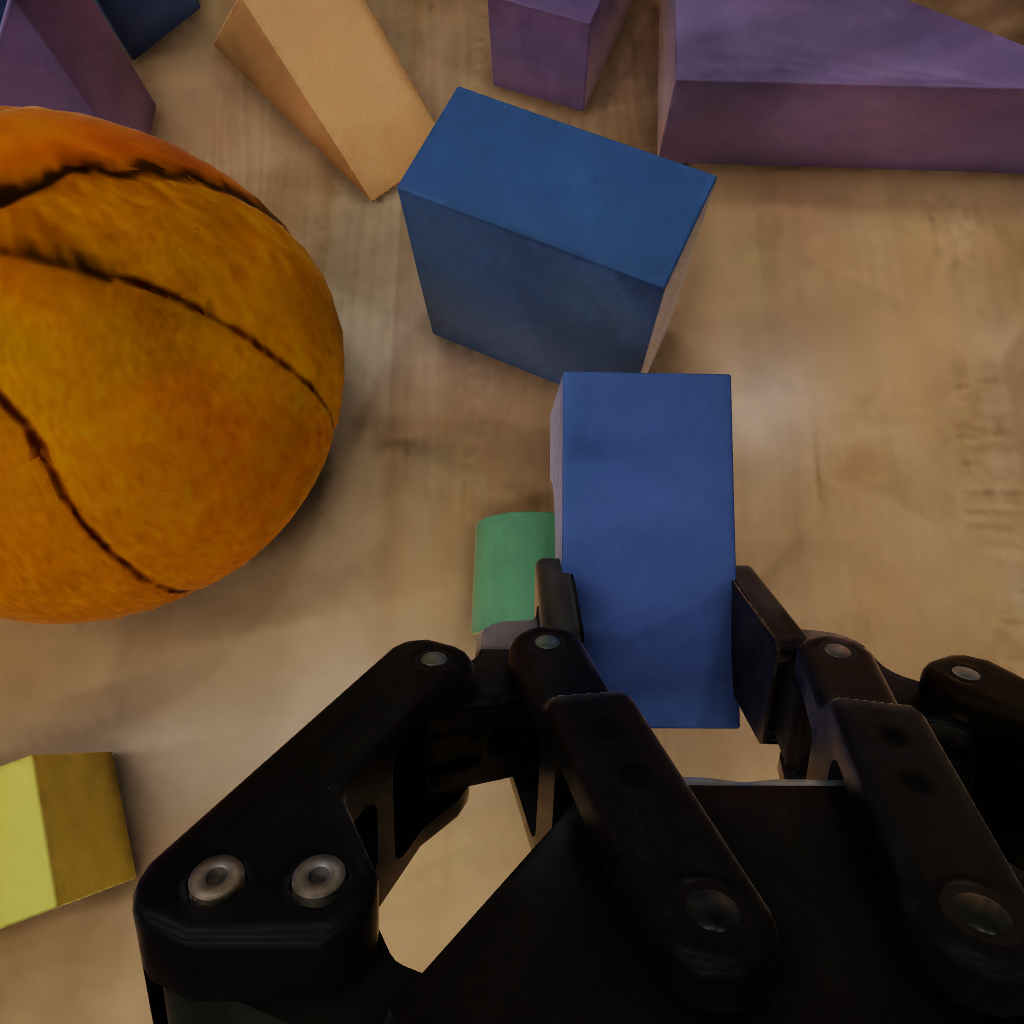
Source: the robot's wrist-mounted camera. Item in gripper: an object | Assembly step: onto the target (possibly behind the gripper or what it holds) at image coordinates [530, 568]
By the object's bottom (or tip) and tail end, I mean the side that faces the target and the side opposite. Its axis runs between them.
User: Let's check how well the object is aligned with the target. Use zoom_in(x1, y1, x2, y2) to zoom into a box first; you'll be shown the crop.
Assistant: zoom_in(360, 280, 850, 770)
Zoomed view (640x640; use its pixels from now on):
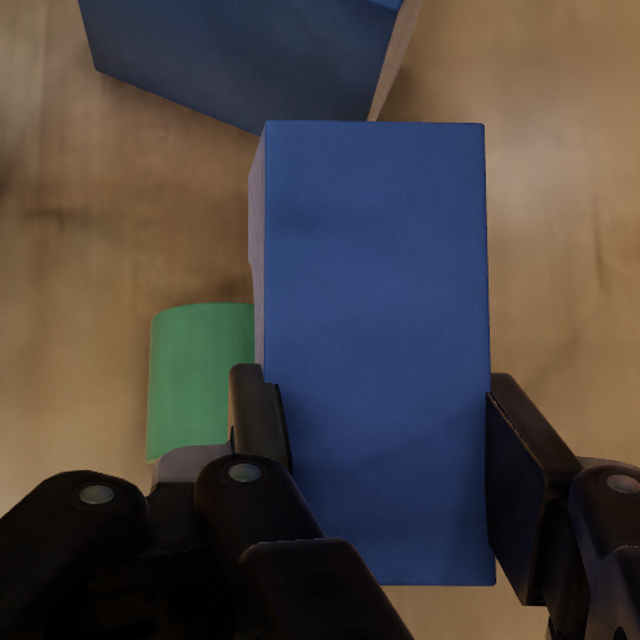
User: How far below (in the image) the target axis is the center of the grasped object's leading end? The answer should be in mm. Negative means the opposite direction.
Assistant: 2
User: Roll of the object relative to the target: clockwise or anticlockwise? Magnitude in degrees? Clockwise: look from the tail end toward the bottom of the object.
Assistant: 0 degrees
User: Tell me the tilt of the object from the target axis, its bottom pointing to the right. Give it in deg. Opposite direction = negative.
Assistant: -3
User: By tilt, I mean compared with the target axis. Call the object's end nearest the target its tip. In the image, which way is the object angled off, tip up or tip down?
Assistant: Tip up
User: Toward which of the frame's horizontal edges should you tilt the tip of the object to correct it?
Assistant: Toward the bottom edge
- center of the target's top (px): [222, 376]
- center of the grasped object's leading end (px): [338, 359]
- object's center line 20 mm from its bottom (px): [357, 353]
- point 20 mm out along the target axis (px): [221, 355]
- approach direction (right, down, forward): [0.03, 0.29, 0.96]
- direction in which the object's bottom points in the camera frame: [-0.03, 0.11, 0.99]
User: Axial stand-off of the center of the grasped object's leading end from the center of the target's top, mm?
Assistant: Unclear from nearly end-on: about 13 to 36 mm. A look from the side would help.
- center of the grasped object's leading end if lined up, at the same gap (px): [221, 349]
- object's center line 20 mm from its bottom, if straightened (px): [350, 333]
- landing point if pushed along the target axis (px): [326, 385]
